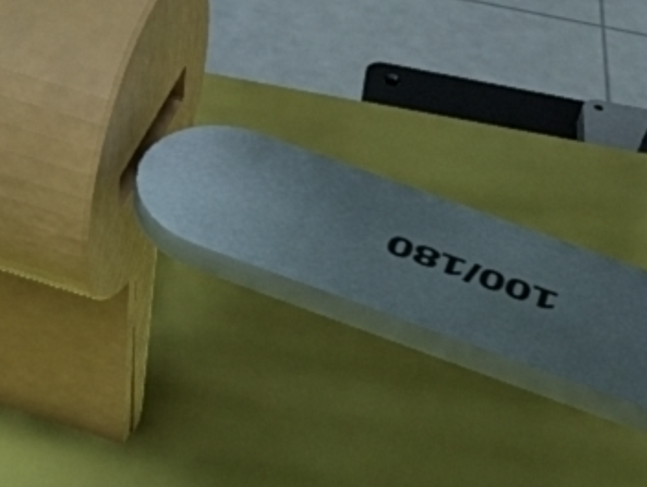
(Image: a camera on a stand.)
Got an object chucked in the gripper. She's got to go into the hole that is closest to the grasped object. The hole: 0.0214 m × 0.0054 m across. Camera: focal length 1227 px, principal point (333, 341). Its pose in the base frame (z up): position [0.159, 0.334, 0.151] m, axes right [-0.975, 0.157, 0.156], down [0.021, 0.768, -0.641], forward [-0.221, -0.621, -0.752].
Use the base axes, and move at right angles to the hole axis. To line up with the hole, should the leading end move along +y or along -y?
-y
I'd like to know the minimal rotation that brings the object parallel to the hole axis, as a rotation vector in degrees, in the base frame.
[0, 1, 3]
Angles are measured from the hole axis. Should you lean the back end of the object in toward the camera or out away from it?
away
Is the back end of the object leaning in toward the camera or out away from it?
toward
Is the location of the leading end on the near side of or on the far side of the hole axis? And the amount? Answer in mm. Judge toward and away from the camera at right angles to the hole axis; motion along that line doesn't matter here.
11.1 mm to the near side
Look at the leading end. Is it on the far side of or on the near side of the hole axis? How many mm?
11.1 mm to the near side
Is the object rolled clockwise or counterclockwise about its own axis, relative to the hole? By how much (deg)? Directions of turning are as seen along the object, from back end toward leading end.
1° clockwise
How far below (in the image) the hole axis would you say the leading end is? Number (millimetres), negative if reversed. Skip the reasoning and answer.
3.5
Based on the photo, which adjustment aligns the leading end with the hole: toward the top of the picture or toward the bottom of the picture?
Up
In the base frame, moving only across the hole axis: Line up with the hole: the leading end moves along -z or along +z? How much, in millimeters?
5.0 mm -z
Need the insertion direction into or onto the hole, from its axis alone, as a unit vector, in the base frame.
[0.91, -0.41, 0.00]
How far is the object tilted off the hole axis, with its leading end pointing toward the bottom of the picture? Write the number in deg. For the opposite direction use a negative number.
-3
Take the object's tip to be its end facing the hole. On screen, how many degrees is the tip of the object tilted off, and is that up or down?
3°, up
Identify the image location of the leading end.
(141, 166)
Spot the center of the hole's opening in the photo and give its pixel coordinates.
(153, 136)
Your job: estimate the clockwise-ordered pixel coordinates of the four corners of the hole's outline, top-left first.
(186, 64), (183, 100), (118, 213), (119, 177)
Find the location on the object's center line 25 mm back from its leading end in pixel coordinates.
(363, 246)
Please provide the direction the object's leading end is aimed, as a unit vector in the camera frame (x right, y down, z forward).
[-0.94, -0.34, 0.07]
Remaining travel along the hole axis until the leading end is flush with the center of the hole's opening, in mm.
2.4 mm
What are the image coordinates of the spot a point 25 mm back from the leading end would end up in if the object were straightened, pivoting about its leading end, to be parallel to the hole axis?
(367, 235)
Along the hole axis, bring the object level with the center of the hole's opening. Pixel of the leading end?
(120, 160)
